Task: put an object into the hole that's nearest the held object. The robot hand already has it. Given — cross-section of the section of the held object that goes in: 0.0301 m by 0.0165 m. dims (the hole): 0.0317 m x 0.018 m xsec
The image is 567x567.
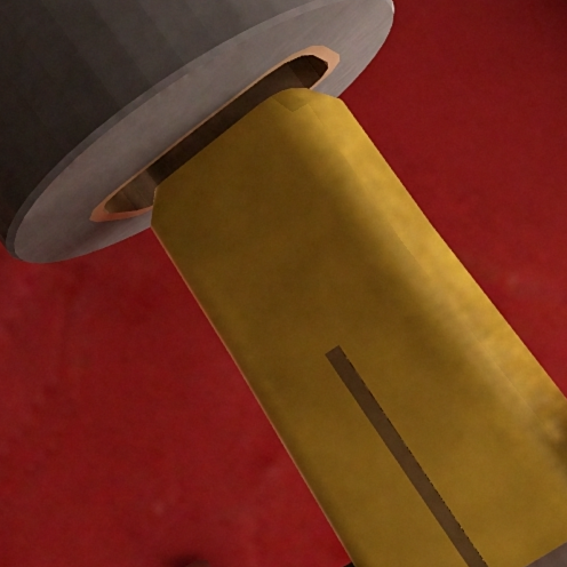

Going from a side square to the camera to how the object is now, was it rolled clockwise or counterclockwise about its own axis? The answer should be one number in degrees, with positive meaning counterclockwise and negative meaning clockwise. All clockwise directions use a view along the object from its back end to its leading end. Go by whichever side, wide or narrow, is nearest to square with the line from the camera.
27

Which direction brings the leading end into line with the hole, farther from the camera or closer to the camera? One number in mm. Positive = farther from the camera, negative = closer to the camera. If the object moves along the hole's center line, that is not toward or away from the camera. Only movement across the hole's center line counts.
2.3

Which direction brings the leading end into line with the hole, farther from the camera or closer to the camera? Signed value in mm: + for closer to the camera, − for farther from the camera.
-2.3

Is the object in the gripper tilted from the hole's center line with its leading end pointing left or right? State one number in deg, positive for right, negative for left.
2

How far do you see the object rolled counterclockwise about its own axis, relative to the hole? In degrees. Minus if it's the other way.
11

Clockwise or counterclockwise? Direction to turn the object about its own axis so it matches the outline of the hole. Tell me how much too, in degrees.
11° clockwise

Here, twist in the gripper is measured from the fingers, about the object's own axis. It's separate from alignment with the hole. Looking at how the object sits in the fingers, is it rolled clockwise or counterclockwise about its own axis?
counterclockwise

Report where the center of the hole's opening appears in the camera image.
(219, 136)

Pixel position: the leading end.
(231, 140)

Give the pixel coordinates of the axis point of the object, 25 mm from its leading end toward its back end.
(346, 311)

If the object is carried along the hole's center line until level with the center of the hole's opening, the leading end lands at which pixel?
(223, 128)

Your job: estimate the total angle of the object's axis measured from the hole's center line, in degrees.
3

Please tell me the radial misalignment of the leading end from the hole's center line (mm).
2.5
